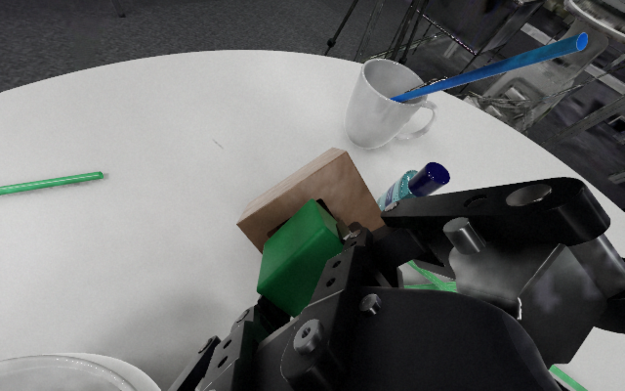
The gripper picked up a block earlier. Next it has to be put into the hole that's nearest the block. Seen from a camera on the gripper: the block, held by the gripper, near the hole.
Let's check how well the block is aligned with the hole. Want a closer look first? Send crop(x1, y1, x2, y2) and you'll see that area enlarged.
crop(250, 140, 420, 310)
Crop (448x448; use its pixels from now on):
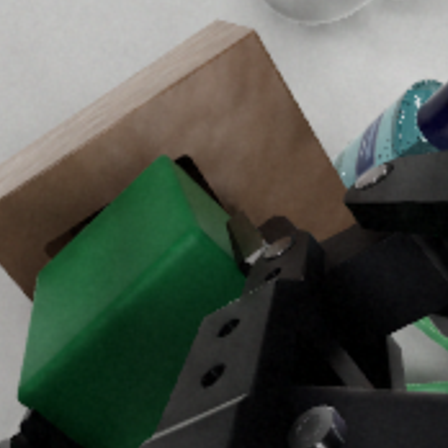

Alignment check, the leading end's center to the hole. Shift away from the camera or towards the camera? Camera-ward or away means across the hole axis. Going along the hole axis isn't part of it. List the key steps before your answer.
Leading end at (160, 267), hole at (161, 264)
Gap along the axis ≈ 7.4 mm
Pushed straight in, it lands at (157, 255)
Its miss has a component of 9.4 px towards the camera
Scale that way ≈ 2.99 px/mm
Offset = 9.4 / 2.99 = 3.1 mm
Final answer: Away

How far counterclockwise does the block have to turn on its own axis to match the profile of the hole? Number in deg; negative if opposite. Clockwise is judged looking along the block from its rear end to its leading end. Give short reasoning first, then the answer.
Across its leading end, its midline runs from (99, 324) to (223, 208)
Matched to the hole, that would run from (88, 313) to (233, 220)
So it's rolled about 11° counterclockwise
Final answer: -11

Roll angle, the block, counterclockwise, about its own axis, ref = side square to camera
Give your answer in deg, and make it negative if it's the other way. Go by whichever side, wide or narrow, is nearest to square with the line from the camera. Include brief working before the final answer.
Across its leading end, its midline runs from (99, 324) to (223, 208)
Square to the camera, that would run from (75, 290) to (243, 245)
So it's rolled about 31° counterclockwise
Final answer: 31

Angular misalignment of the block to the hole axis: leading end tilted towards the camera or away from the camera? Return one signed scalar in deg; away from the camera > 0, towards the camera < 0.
-1

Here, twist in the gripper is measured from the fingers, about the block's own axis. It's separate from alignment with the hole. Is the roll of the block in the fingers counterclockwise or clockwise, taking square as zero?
Counterclockwise

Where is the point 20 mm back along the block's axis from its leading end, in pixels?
(170, 306)

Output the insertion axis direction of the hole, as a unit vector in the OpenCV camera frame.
[-0.11, -0.27, 0.95]

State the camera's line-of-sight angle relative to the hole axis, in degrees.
29

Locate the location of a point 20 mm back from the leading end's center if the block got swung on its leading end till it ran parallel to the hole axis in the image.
(168, 305)

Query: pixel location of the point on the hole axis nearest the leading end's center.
(163, 276)

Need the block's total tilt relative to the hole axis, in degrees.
1
